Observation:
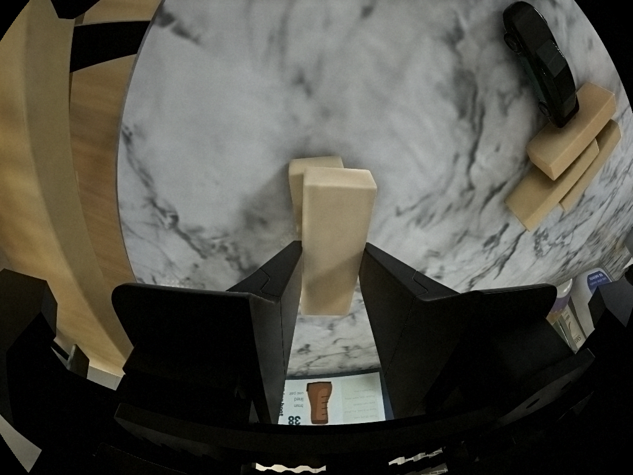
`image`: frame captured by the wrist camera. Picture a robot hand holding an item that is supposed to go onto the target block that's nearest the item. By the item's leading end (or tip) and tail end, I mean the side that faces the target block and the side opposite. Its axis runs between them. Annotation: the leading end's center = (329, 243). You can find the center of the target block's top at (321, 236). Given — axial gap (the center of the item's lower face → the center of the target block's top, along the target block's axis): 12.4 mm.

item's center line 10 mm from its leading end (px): (330, 258)
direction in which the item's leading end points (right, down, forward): [-0.02, -0.63, 0.77]
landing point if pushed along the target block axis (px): (327, 225)
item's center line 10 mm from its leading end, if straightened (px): (331, 259)
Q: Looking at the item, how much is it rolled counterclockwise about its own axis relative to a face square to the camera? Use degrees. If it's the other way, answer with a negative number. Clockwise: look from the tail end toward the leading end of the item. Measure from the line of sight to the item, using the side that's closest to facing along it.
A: -9
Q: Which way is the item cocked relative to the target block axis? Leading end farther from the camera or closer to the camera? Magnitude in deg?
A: 4 deg farther
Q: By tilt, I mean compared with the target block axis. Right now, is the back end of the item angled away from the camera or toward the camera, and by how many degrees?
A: Toward the camera, 4 degrees
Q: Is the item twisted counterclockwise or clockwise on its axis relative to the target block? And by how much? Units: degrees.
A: 7 deg clockwise
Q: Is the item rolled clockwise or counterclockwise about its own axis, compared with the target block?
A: clockwise
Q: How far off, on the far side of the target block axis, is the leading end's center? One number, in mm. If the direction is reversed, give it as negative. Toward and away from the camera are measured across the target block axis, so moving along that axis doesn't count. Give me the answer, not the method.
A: -6.6
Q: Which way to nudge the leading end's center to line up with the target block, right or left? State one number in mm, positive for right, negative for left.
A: -3.5
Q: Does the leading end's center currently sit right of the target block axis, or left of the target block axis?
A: right
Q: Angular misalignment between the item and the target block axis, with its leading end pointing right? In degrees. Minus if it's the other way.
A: 1
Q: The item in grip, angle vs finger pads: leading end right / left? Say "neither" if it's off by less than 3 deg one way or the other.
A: neither
